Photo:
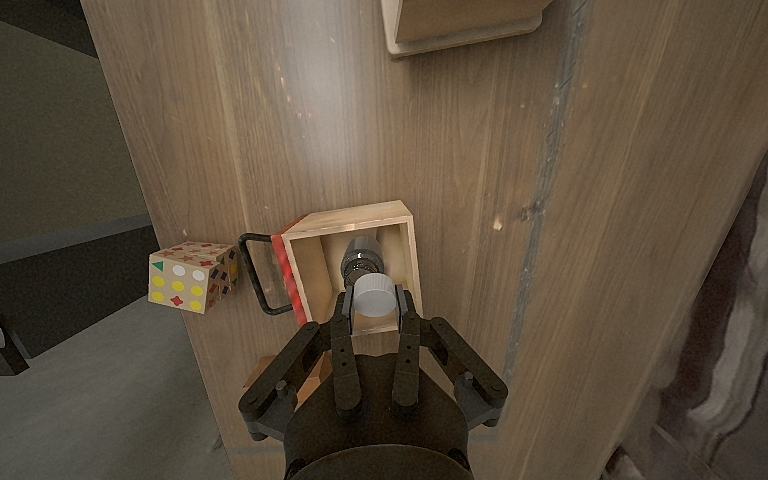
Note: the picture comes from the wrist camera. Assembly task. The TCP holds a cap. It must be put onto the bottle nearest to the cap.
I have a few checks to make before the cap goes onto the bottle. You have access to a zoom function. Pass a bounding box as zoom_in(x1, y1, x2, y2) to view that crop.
zoom_in(320, 230, 420, 330)
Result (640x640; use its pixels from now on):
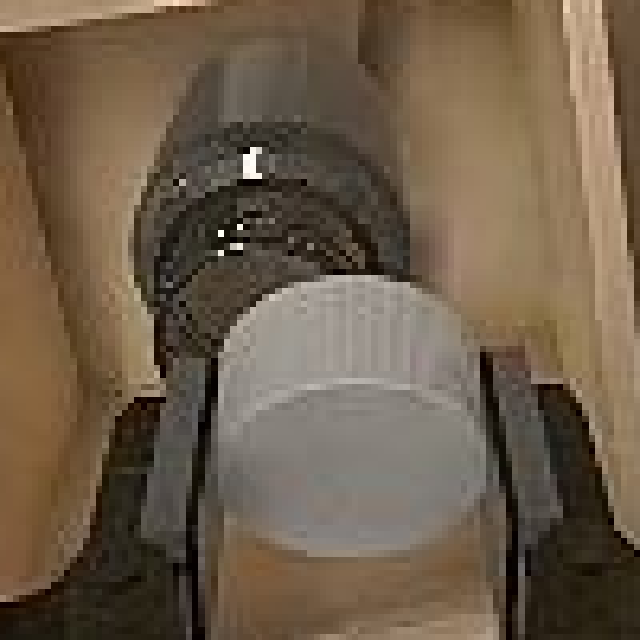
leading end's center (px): [350, 367]
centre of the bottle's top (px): [262, 342]
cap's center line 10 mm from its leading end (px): [351, 424]
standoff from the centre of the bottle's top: 7.3 mm
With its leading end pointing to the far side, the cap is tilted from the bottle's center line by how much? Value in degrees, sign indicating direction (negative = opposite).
-19
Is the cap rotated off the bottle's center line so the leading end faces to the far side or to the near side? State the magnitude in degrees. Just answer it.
19° to the near side
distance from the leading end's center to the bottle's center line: 12.6 mm
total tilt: 19°
